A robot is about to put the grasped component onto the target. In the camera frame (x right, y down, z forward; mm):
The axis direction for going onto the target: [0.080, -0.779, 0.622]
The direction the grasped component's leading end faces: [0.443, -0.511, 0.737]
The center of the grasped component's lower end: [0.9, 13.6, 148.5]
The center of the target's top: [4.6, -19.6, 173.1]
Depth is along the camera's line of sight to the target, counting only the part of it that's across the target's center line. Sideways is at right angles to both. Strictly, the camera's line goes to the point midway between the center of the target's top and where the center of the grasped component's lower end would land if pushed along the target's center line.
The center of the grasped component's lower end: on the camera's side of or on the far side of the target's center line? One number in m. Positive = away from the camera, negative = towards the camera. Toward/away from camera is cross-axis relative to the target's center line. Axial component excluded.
0.0016

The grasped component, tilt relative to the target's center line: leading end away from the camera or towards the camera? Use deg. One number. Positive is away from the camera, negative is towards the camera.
15.0

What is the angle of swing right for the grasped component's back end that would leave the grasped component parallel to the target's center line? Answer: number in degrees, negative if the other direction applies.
22.5

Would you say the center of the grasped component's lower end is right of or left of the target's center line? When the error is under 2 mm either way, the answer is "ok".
ok
